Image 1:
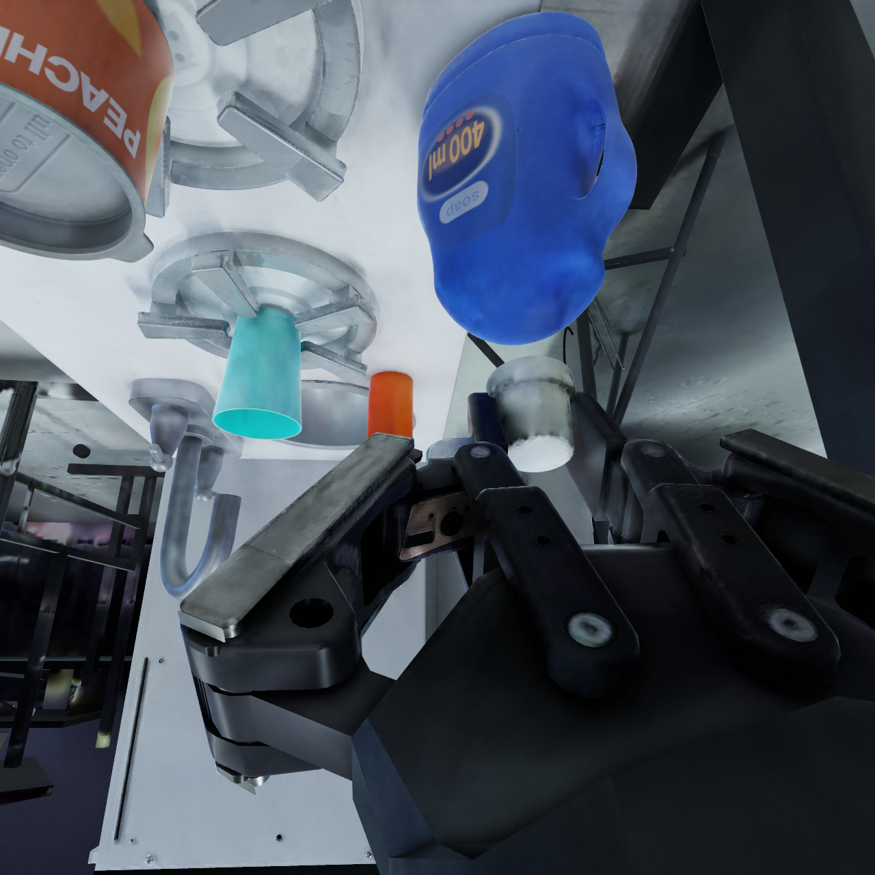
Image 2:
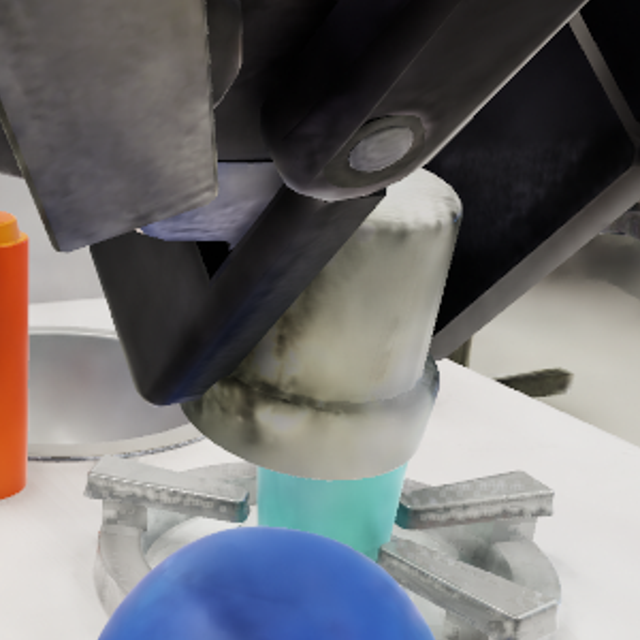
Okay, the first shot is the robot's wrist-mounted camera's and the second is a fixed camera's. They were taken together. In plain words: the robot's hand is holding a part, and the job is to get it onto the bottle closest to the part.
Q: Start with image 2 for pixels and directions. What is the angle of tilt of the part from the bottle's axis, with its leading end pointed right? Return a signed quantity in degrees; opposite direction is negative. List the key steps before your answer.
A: Leading end at (297, 409)
10 mm back along its center line: (319, 323)
If it were straight, that would be at (306, 315)
The difference has a component of 13.6 px right
At about 10.29 px/mm, that's 13.6 / 10.29 = 1.3 mm
Its rear end leans asin(1.3 / 10) = 7° that way, so its leading end points left
Final answer: -7

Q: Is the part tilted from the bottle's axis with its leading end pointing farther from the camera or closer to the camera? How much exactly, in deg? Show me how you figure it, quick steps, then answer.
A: If it were straight, the part would be seen about 70° from end-on
It's seen about 59° from end-on
Its rear end leans 70 - 59 = 11° closer to the camera, so its leading end points farther from the camera
Final answer: 11 degrees farther

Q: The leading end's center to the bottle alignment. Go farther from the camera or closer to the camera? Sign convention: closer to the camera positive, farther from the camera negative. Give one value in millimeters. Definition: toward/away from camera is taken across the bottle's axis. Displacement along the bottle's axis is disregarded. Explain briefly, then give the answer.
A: Image 2: leading end at (297, 409), bottle at (269, 555)
Image 1: leading end at (529, 383), bottle at (527, 334)
Let g be the gap along the axis, d the offset away from image 2's camera, and s the offset to the right in image 2
s ≈ 1.4 mm
In image 2 it looks 15.3 mm out along the axis: 0.89 g + 0.46 d = 15.3
In image 1 it looks -0.3 mm across the axis (right is positive): -0.75 d - 0.67 s = -0.3
Solving: g = 17.6 mm, d = -0.9 mm
Final answer: -0.9

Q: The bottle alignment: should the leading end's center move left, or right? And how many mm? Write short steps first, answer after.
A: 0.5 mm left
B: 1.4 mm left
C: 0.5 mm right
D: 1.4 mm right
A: Leading end at (297, 409), bottle at (269, 555)
Gap along the axis ≈ 17.6 mm
Pushed straight on, it lands at (281, 560)
Its miss has a component of 12.9 px right
Scale that way ≈ 9.31 px/mm
Offset = 12.9 / 9.31 = 1.4 mm
Final answer: B

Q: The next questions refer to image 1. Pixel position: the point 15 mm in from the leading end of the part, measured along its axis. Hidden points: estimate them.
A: (534, 425)

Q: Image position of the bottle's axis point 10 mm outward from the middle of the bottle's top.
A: (528, 363)

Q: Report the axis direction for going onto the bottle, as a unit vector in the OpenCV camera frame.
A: [0.00, -0.94, 0.35]

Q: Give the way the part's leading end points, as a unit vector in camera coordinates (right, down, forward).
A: [-0.01, -0.83, 0.55]

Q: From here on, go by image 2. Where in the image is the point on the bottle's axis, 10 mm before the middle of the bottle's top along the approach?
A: (277, 471)

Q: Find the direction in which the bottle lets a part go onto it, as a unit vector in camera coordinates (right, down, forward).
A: [-0.02, 0.92, 0.38]

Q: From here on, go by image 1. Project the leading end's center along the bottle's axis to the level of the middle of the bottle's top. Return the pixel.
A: (525, 331)

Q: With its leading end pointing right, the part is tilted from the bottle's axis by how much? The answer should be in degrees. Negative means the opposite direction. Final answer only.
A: -3
